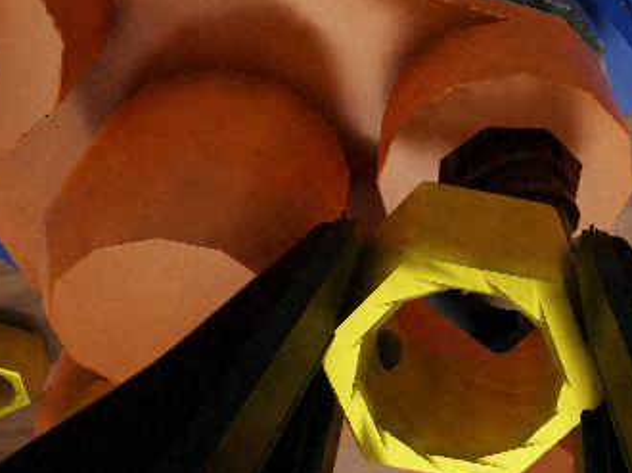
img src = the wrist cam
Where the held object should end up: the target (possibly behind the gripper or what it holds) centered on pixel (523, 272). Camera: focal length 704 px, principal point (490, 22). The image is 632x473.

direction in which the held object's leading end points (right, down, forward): [0.02, -0.27, 0.96]
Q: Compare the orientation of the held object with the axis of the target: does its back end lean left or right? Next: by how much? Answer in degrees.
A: 4.9° left
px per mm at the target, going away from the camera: 5.0
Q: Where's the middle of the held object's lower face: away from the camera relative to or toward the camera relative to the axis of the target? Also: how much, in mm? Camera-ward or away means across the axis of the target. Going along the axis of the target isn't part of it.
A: 3.8 mm toward
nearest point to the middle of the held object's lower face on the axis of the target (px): (527, 299)
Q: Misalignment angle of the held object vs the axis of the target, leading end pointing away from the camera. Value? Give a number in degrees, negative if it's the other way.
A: +12.5
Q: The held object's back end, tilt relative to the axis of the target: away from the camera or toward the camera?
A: toward
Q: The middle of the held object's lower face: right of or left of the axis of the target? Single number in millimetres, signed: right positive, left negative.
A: -8.0
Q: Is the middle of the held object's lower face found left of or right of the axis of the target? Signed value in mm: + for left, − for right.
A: +8.0
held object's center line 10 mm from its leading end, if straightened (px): (471, 352)
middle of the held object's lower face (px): (467, 287)
